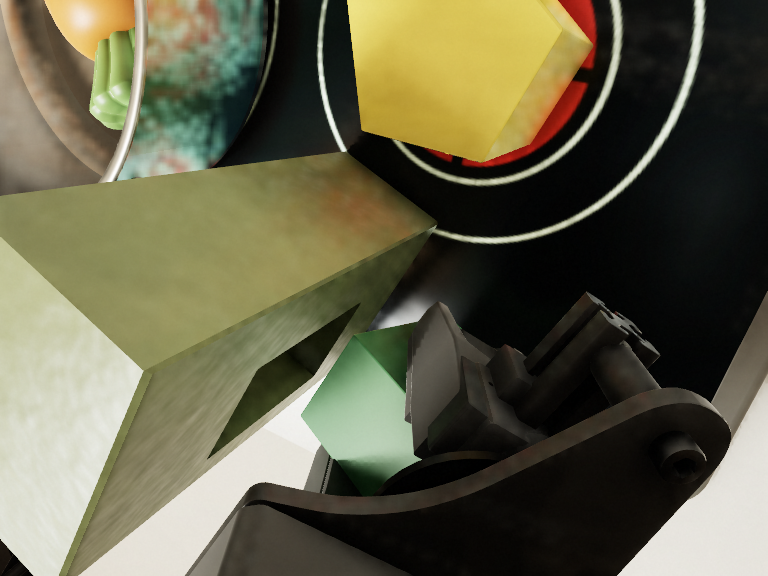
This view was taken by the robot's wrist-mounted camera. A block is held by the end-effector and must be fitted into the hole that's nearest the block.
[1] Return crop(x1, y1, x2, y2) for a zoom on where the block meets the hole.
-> crop(60, 60, 510, 510)
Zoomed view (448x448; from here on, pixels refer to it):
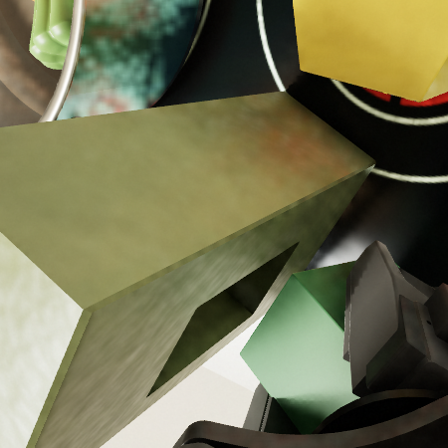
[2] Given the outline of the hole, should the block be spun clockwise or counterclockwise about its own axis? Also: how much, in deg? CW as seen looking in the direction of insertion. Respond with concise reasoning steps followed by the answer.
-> Across its leading end, its midline runs from (292, 335) to (345, 261)
Matched to the hole, that would run from (294, 334) to (343, 261)
So it's rolled about 3° clockwise
So: 3 deg counterclockwise
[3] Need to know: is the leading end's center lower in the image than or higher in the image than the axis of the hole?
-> higher
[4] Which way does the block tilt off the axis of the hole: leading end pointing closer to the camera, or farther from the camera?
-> farther
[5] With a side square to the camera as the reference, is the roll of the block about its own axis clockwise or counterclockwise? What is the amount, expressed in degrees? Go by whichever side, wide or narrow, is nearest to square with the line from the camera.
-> 34 deg counterclockwise
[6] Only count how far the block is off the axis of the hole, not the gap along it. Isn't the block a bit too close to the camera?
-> No
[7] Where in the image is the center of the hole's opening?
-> (230, 312)
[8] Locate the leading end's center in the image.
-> (317, 299)
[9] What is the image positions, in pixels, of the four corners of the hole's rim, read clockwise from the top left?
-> (196, 307), (301, 239), (252, 315), (145, 398)
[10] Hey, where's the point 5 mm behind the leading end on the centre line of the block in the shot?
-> (330, 314)
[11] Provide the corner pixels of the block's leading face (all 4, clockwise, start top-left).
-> (292, 271), (386, 252), (336, 319), (237, 354)
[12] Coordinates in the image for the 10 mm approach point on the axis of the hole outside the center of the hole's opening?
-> (263, 341)
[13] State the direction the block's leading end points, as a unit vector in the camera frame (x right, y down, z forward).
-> [-0.63, -0.65, 0.42]
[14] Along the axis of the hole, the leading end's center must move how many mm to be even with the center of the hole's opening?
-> 12.1 mm
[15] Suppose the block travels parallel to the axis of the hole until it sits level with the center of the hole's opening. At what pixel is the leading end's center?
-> (280, 268)
